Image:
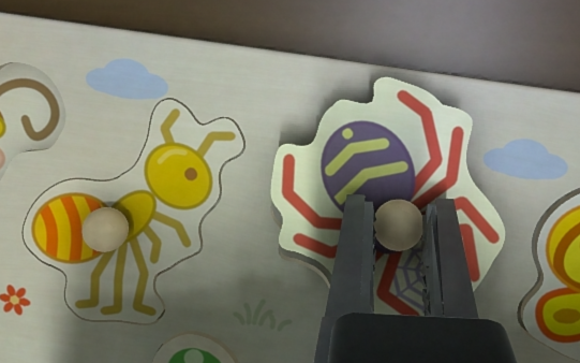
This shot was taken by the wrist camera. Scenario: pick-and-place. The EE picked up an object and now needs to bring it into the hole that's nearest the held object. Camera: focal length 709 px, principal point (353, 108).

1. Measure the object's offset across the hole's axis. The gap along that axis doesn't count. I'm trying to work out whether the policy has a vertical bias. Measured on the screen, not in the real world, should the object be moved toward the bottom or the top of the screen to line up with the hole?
Bottom
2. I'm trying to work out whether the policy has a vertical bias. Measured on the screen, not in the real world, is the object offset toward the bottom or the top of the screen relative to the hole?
Top
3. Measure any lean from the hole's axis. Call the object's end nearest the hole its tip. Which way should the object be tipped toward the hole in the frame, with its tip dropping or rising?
rising
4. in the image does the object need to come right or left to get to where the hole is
left
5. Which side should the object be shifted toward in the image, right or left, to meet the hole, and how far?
Left, 3 mm
